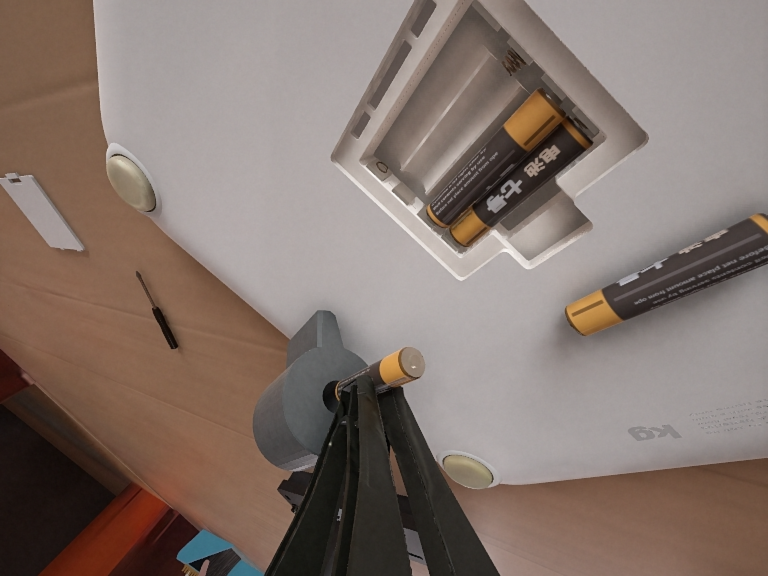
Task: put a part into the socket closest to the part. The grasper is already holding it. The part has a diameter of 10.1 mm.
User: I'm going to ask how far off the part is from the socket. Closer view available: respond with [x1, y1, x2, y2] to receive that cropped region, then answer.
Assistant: [300, 340, 400, 440]
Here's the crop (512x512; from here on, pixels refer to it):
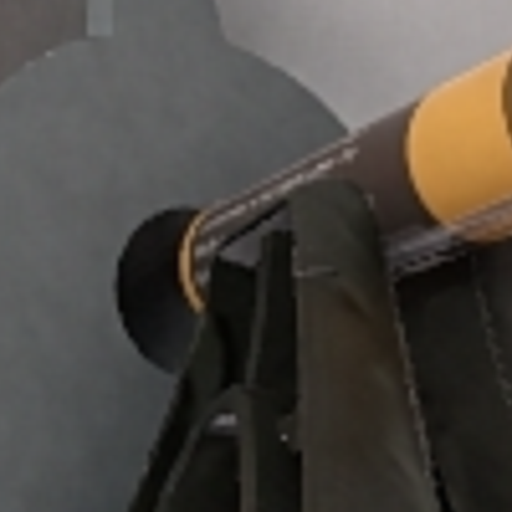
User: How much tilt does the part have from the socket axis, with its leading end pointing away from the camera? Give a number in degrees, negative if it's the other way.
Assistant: 3
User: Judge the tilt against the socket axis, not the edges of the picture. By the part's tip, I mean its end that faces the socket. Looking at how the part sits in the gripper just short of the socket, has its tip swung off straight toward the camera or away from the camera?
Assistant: Its tip has swung 3° away from the camera.
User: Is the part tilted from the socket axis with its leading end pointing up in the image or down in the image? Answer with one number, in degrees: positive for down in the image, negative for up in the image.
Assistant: -3
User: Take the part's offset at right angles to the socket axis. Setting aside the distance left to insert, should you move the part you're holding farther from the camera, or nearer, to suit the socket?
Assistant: Nearer
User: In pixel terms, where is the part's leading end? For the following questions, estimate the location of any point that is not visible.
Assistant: [234, 269]
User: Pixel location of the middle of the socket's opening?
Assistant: [192, 290]
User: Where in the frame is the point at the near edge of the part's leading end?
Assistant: [182, 299]
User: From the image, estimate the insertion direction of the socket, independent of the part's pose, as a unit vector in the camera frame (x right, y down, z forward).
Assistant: [-0.56, 0.50, 0.65]
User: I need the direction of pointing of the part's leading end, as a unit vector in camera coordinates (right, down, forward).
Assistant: [-0.56, 0.45, 0.70]
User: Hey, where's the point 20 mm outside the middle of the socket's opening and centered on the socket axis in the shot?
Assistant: [327, 212]
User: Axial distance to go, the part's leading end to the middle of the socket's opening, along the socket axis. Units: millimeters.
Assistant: 1.1 mm
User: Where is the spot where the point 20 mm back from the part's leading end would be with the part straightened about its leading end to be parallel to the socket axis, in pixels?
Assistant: [372, 189]
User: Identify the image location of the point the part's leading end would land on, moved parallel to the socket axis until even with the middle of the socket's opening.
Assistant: [227, 273]
